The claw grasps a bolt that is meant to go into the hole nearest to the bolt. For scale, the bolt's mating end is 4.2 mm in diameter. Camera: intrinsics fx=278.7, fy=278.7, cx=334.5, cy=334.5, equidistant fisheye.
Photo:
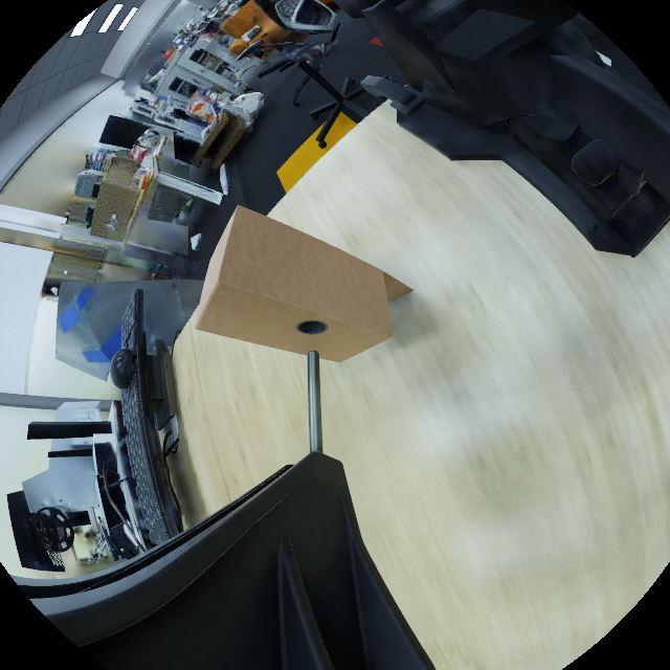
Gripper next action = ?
Shift the bolt 3.2 mm away from the camera. Then push it straight in.
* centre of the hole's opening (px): (312, 327)
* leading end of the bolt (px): (313, 352)
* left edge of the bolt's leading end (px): (307, 352)
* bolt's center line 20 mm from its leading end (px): (314, 407)
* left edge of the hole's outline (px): (298, 327)
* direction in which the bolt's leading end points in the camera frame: [-0.05, -0.90, 0.44]
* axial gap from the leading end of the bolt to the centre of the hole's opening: 11.3 mm
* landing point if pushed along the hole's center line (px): (312, 323)
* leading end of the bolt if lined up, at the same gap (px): (312, 355)
